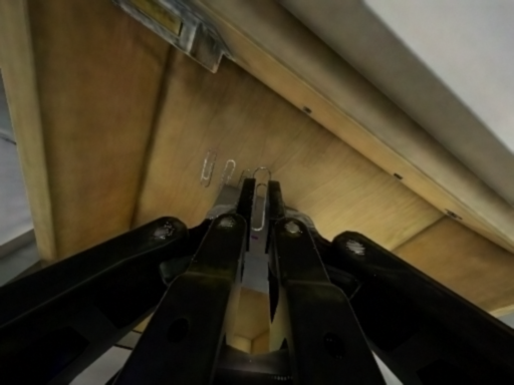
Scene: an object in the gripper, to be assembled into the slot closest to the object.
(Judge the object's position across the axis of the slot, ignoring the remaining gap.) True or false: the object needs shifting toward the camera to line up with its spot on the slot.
False

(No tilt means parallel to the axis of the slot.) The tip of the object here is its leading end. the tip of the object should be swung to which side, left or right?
left
